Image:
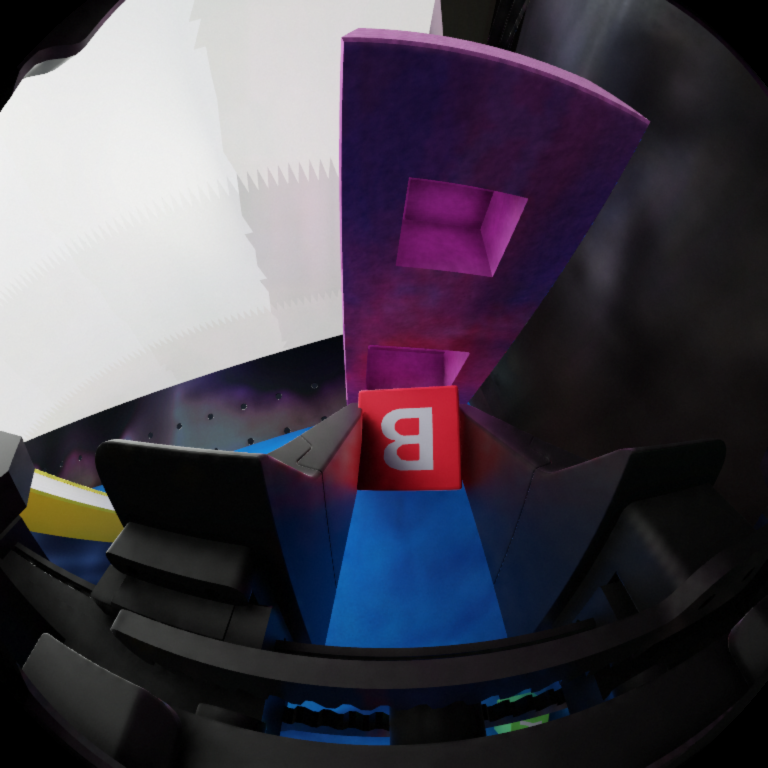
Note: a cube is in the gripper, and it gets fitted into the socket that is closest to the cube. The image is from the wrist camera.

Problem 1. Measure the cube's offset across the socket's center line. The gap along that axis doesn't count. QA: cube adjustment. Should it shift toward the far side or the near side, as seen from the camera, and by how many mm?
Near side, 2.4 mm
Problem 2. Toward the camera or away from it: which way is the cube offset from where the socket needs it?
Away
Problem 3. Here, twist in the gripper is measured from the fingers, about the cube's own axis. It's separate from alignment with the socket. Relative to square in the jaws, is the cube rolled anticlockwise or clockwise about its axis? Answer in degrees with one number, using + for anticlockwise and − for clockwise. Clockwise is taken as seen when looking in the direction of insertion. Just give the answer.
13
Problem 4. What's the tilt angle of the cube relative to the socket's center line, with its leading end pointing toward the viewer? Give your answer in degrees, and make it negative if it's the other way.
7
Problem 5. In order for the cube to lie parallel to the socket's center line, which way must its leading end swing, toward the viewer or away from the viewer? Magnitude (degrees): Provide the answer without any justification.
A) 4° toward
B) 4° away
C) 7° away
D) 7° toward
C
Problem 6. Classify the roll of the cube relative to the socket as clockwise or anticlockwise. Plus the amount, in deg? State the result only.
16° anticlockwise
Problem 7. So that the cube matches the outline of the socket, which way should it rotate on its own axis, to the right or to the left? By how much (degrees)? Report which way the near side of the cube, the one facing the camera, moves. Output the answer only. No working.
16° right
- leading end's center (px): (413, 400)
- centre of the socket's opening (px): (412, 372)
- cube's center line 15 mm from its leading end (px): (413, 445)
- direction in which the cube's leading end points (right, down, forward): [0.01, -0.95, 0.32]
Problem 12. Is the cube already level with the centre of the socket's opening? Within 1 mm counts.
no
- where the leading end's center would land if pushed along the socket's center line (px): (413, 375)
